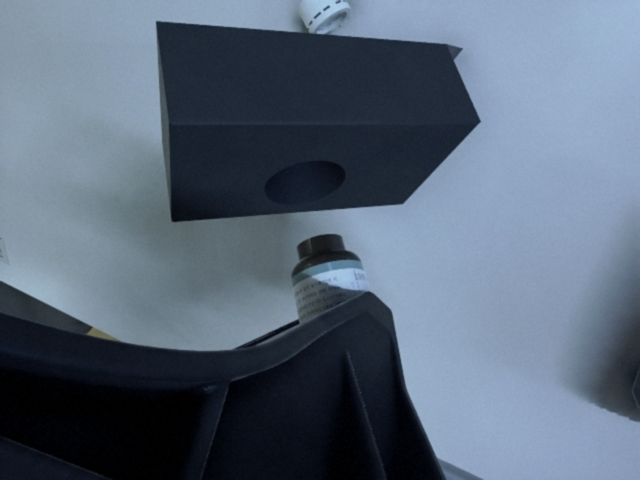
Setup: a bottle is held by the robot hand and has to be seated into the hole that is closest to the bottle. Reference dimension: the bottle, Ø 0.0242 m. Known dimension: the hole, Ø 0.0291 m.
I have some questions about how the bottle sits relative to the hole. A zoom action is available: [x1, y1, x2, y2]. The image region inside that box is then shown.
[200, 100, 440, 340]
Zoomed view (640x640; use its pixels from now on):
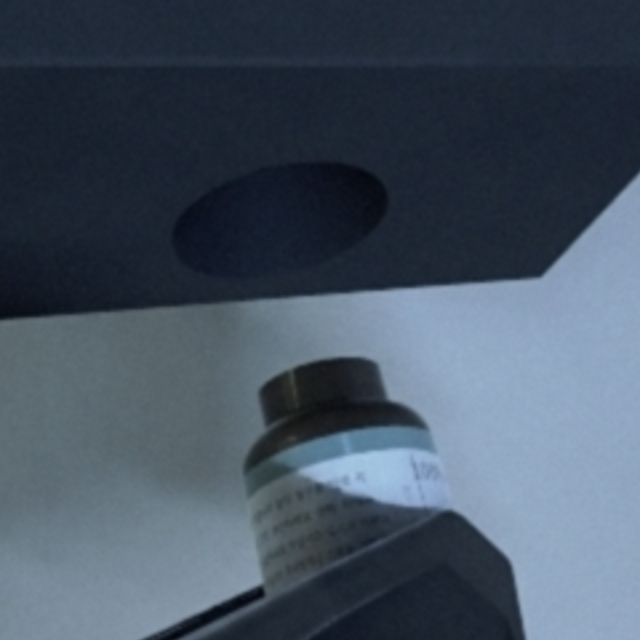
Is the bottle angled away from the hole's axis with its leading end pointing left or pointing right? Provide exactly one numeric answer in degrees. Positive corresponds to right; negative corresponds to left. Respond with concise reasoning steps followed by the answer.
Leading end at (319, 384)
20 mm back along its center line: (356, 536)
If it were straight, that would be at (357, 536)
The difference has a component of 0.8 px left
At about 8.34 px/mm, that's 0.8 / 8.34 = 0.1 mm
Its rear end leans asin(0.1 / 20) = 0° that way
Answer: 0
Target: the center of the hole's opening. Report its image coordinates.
(280, 224)
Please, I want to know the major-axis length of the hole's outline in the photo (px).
222 px
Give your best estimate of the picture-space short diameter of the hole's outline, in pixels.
106 px
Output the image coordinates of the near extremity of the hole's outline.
(266, 168)
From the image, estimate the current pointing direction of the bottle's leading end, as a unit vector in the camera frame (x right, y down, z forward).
[-0.22, -0.91, 0.36]
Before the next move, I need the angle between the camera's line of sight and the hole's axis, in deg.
62°
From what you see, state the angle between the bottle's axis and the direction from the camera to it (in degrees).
69°
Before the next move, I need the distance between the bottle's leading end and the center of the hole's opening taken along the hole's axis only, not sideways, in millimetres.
22.3 mm
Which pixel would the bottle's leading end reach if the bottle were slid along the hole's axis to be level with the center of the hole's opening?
(281, 231)
